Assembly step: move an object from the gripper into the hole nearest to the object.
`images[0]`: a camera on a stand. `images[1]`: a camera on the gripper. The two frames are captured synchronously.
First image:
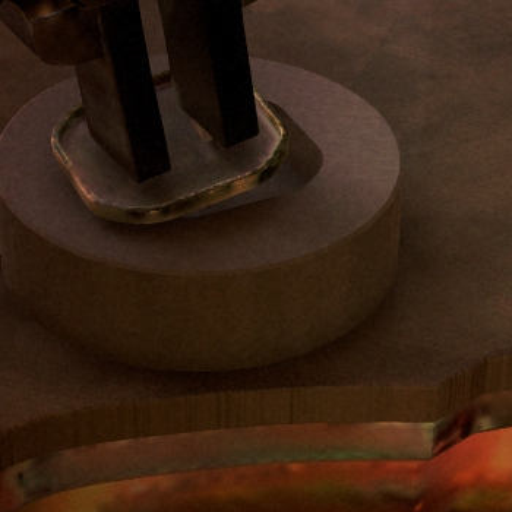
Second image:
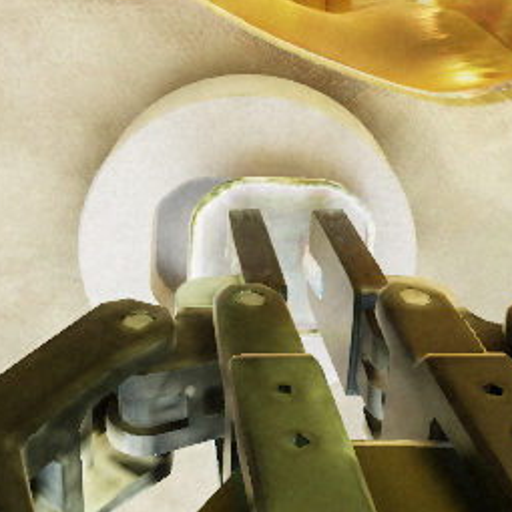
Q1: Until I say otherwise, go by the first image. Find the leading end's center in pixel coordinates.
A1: [171, 148]
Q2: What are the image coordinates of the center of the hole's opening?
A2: [201, 152]
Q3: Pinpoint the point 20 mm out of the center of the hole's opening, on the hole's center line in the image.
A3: [200, 61]
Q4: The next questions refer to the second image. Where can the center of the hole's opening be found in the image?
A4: [242, 258]
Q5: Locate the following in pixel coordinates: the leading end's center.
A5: [277, 256]
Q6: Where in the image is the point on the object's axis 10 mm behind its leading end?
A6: [285, 270]
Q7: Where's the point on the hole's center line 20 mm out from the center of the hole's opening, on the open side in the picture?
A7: [240, 297]
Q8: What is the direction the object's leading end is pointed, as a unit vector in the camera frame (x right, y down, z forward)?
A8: [-0.01, -0.22, 0.98]
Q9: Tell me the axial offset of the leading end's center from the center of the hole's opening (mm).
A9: 5.0
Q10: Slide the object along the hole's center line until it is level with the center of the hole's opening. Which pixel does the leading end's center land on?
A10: [277, 247]
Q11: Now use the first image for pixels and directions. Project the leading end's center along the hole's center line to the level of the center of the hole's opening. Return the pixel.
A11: [172, 171]
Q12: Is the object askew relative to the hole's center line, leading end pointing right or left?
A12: right
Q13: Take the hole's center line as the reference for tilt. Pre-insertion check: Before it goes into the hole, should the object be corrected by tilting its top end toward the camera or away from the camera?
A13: Its top end should be tilted 8° away from the camera.
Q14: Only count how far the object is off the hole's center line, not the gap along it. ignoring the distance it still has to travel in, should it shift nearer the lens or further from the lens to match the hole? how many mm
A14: further from the lens, 6.4 mm
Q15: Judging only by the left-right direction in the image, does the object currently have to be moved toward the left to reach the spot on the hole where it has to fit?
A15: No
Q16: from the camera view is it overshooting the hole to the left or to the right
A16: to the left
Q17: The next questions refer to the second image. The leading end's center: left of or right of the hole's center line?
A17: right
